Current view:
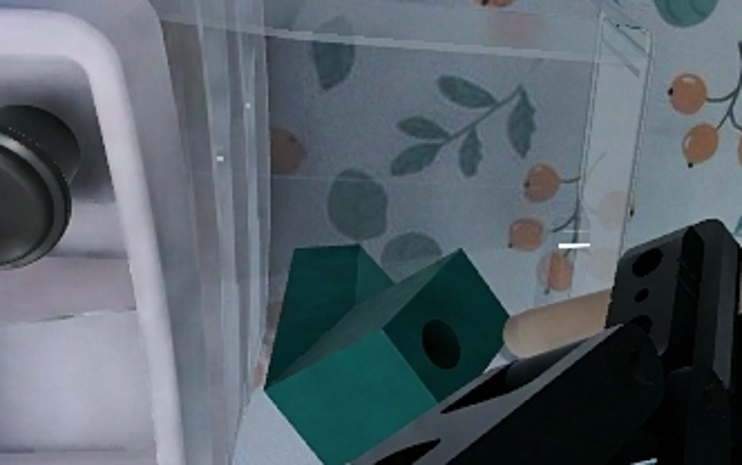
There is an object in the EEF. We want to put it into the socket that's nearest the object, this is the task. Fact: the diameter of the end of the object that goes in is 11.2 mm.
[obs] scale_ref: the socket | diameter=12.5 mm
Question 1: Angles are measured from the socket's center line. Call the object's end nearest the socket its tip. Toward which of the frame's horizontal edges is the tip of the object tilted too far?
Toward the top edge

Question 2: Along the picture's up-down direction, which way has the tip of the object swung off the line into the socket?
Upward

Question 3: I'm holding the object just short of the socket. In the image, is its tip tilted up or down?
Up

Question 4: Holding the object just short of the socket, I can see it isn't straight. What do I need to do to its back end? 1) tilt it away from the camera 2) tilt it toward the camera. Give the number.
1

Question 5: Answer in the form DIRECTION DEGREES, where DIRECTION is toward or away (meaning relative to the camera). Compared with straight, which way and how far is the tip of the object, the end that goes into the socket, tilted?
away 7

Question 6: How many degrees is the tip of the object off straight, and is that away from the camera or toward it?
7°, away from the camera

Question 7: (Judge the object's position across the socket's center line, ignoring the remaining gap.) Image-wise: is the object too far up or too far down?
Too far down

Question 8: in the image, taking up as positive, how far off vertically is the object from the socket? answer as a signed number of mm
-5.6 mm

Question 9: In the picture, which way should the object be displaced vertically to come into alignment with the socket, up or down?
Up

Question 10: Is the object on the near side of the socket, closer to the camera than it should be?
No

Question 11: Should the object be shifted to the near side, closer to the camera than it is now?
Yes

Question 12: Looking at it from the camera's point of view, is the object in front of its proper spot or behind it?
behind
